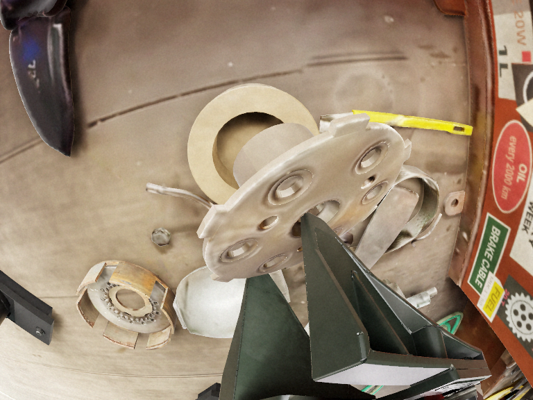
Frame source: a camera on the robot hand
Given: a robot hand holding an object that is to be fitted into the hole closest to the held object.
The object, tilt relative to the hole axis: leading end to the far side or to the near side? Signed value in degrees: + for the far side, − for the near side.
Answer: -33.6

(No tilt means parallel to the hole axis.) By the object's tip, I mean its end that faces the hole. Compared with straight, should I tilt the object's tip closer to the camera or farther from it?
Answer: Farther from the camera.

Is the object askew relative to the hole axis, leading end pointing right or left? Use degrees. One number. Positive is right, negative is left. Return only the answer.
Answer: -16.8

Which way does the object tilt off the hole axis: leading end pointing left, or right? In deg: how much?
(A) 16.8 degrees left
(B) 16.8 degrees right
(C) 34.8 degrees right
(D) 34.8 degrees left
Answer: A

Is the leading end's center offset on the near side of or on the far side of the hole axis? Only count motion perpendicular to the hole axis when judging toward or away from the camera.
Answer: Near side

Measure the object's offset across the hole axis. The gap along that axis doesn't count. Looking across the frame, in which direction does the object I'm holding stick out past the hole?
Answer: To the right.

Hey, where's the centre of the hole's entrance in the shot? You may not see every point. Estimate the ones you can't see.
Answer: (255, 154)

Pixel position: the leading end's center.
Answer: (274, 157)

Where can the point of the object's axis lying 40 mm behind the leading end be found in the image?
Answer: (313, 215)

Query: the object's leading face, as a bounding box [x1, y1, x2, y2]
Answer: [233, 122, 311, 187]

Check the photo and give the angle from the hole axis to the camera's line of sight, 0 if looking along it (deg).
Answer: 16.5 degrees

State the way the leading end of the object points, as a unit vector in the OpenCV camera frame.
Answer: [-0.44, -0.75, 0.49]

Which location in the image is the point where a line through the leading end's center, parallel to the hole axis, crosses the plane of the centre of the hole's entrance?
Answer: (270, 147)
